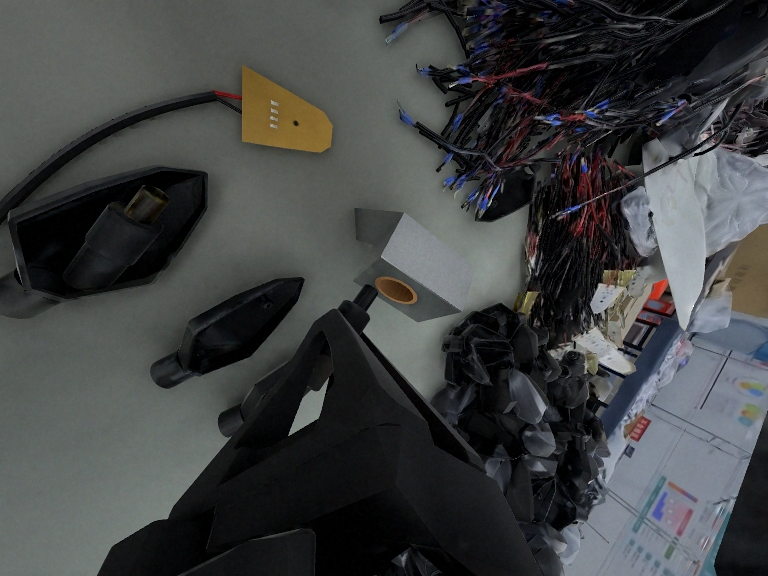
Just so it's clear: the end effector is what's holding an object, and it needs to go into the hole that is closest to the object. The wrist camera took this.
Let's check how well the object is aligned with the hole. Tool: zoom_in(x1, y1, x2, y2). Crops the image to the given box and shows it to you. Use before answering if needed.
zoom_in(230, 240, 410, 420)
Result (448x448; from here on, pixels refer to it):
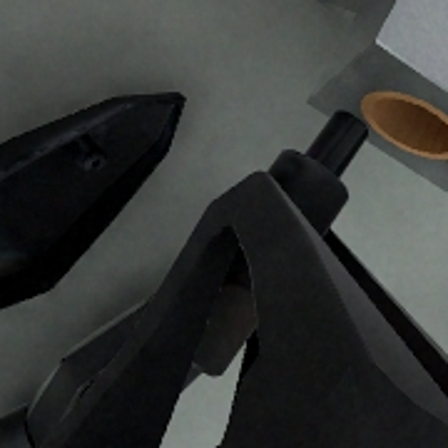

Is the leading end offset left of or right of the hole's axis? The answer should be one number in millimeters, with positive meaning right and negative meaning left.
-13

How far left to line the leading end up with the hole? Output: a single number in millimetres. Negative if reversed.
-13

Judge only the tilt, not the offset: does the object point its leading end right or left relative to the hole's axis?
Right

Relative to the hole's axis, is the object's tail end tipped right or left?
Left

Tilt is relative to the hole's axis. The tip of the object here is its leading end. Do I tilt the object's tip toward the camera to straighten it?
No.

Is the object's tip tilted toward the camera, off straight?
Yes.

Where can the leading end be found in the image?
(352, 121)

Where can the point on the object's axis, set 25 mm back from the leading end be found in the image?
(286, 215)

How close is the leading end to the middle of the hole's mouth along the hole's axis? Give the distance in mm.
6 mm

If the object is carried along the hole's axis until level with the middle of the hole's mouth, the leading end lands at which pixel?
(363, 101)
